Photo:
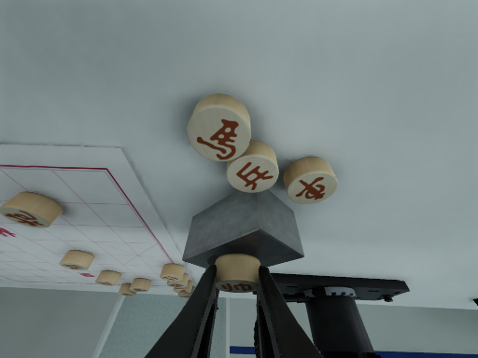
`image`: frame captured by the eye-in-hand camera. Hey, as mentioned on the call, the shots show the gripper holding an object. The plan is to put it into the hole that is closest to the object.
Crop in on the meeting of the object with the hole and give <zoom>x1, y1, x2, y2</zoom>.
<zoom>180, 200, 310, 330</zoom>
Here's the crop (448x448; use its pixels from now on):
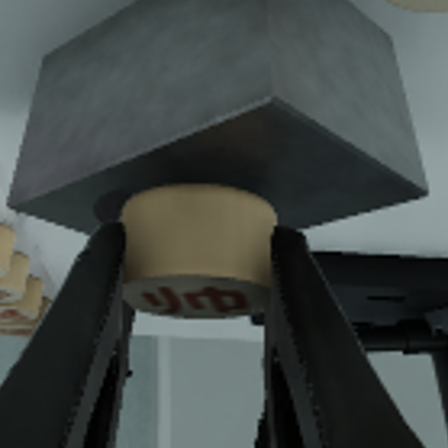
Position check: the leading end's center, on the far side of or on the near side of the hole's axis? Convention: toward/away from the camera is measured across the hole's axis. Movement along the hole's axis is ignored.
Near side
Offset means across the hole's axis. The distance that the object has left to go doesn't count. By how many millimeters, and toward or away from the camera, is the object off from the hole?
13.7 mm toward the camera.
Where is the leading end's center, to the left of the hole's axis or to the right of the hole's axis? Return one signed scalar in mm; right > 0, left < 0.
4.5
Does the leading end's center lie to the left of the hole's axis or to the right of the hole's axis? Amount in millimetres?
4.5 mm right
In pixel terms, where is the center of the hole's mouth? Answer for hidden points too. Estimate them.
(172, 214)
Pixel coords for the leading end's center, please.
(198, 211)
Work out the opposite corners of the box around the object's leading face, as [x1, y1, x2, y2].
[122, 180, 275, 236]
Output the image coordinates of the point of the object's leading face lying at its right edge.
(275, 213)
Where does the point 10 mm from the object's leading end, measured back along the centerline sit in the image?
(197, 281)
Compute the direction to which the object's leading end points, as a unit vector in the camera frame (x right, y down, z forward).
[0.02, -0.71, 0.71]
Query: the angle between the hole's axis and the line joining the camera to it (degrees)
71.0
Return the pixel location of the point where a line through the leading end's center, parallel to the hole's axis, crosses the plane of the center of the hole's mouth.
(199, 185)
